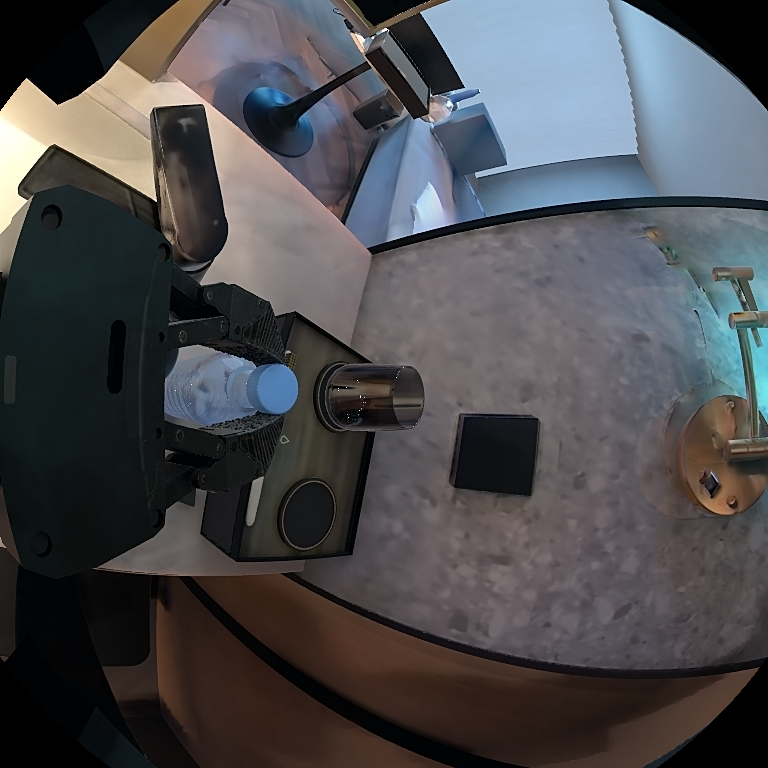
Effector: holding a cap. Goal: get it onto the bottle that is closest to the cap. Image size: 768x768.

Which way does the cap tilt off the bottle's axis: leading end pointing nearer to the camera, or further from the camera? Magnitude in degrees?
Further, 3 degrees
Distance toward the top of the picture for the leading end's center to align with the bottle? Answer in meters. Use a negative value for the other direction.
0.000
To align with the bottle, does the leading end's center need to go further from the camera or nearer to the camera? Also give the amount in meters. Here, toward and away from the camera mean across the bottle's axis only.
0.000 m
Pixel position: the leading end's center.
[267, 388]
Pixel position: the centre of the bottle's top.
[254, 389]
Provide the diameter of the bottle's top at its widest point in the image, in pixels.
39 px
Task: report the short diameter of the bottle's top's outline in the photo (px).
31 px
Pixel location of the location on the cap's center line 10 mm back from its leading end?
[275, 389]
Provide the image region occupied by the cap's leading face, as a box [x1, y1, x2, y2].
[246, 364, 286, 413]
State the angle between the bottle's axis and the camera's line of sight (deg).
33 degrees
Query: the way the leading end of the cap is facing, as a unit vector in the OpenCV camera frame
[-0.79, 0.00, 0.62]
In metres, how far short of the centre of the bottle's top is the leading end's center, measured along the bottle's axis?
0.015 m
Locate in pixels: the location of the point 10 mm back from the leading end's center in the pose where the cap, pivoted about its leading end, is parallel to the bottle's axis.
[276, 388]
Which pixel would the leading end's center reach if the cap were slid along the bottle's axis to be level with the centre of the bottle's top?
[254, 389]
